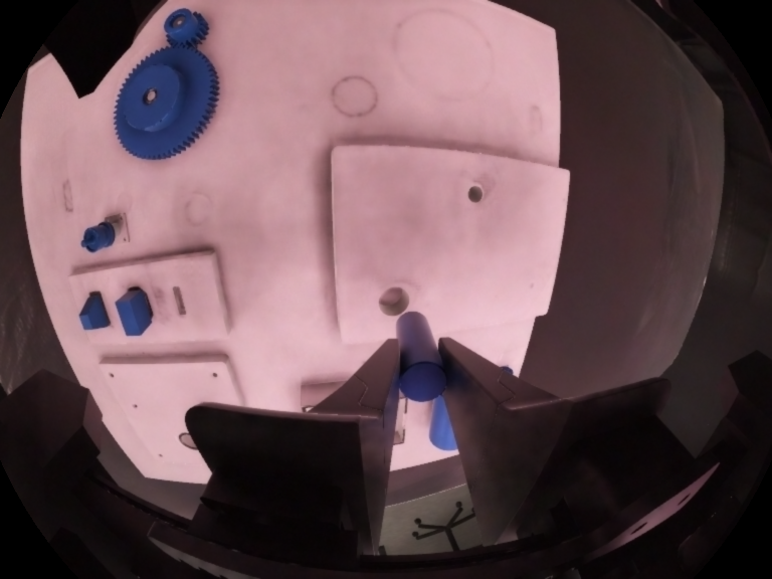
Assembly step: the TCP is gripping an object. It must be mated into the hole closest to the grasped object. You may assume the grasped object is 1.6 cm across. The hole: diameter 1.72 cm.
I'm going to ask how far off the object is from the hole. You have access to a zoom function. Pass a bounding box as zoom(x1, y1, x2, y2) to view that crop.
zoom(330, 260, 500, 430)
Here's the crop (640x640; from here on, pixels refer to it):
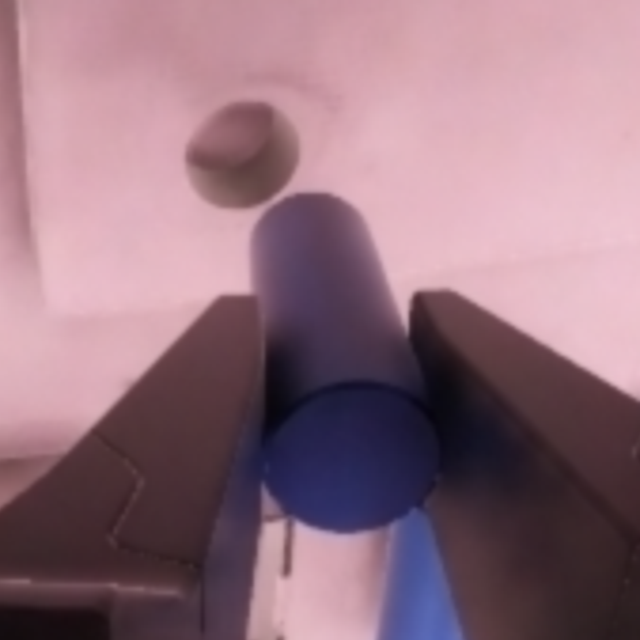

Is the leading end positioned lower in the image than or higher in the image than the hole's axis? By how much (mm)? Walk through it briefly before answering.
Leading end at (310, 249), hole at (243, 156)
Gap along the axis ≈ 24.2 mm
Pushed straight in, it lands at (258, 169)
Its miss has a component of 14.3 px toward the bottom of the picture
Scale that way ≈ 6.19 px/mm
Offset = 14.3 / 6.19 = 2.3 mm
So: lower, 2.3 mm

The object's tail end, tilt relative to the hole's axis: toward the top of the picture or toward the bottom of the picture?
up

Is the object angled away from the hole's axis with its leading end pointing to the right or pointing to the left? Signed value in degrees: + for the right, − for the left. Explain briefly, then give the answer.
Leading end at (310, 249)
50 mm back along its center line: (353, 462)
If it were straight, that would be at (479, 510)
The difference has a component of 129.0 px to the left
At about 10.58 px/mm, that's 129.0 / 10.58 = 12.2 mm
Its tail end leans asin(12.2 / 50) = 14° that way, so its leading end points to the right
So: 14
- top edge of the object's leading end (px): (312, 190)
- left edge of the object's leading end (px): (248, 251)
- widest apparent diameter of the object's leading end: 125 px
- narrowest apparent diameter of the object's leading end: 115 px
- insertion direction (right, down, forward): [-0.24, -0.38, 0.90]
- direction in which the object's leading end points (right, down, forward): [0.01, -0.25, 0.97]
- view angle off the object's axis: 22 degrees
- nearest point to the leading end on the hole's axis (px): (294, 236)
